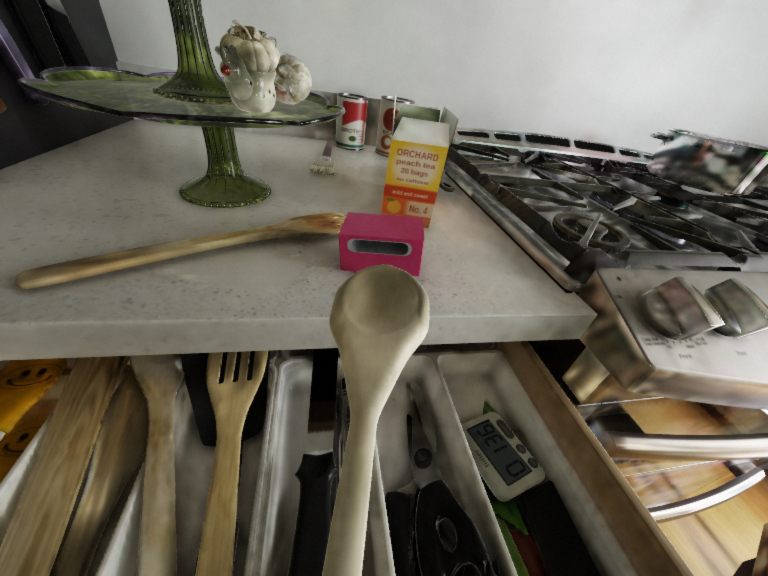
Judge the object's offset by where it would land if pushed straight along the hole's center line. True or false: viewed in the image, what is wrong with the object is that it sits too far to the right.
True
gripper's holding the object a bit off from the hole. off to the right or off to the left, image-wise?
to the right
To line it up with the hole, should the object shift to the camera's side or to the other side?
the other side
